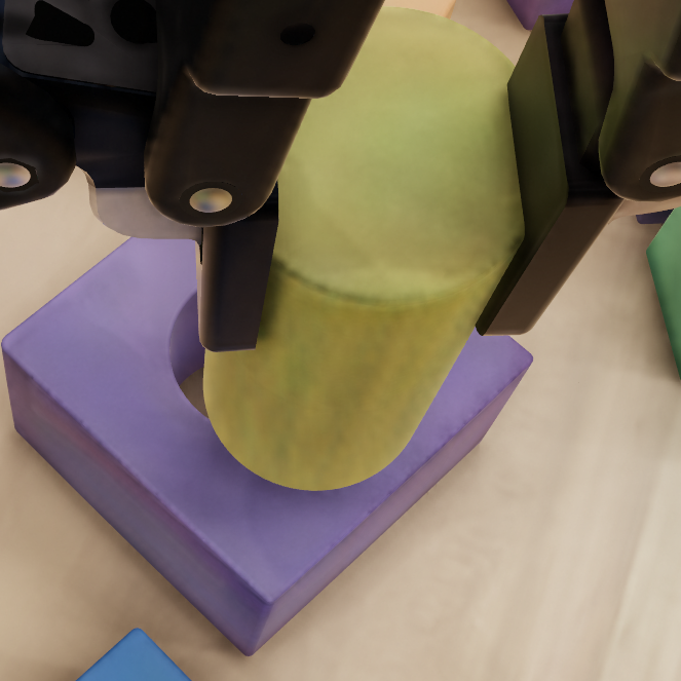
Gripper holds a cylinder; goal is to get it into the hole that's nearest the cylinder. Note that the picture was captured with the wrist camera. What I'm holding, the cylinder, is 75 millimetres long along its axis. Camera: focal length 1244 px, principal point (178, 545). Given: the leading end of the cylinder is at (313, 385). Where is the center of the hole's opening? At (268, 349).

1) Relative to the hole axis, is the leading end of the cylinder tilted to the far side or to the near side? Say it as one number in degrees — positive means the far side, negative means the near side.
8
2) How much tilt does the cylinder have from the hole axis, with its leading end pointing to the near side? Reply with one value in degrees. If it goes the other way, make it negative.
-8
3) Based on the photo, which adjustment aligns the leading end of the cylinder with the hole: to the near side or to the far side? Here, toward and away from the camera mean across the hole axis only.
far side
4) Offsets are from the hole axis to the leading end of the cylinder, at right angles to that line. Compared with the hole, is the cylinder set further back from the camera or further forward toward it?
Further forward
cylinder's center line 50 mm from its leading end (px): (354, 252)
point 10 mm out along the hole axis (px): (274, 322)
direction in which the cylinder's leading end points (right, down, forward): [-0.01, 0.23, 0.97]
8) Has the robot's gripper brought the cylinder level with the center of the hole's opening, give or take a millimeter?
no
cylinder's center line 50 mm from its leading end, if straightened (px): (367, 208)
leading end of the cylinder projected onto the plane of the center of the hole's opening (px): (295, 445)
